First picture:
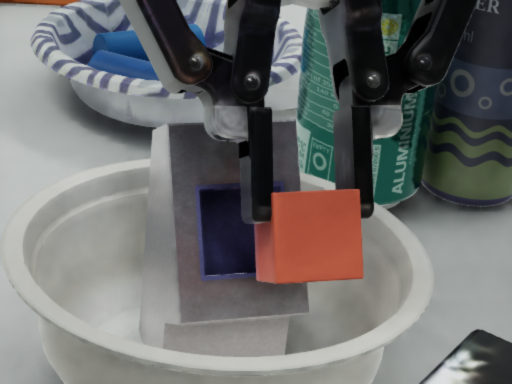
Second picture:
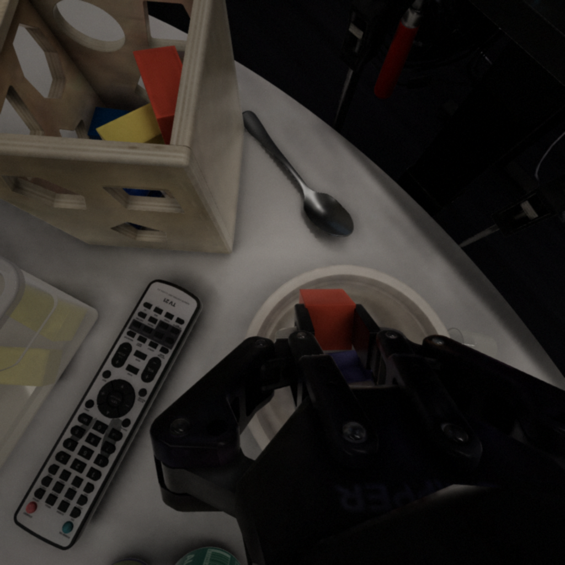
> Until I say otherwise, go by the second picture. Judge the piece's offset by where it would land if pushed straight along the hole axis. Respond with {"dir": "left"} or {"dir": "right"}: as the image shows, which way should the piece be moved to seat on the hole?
{"dir": "right"}
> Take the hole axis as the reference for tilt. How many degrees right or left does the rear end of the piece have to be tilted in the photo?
4° left.
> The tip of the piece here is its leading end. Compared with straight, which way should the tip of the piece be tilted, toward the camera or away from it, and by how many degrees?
Away from the camera, 4°
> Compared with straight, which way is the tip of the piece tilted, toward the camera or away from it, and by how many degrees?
Toward the camera, 4°
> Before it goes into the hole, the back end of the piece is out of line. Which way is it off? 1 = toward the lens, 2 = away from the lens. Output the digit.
2
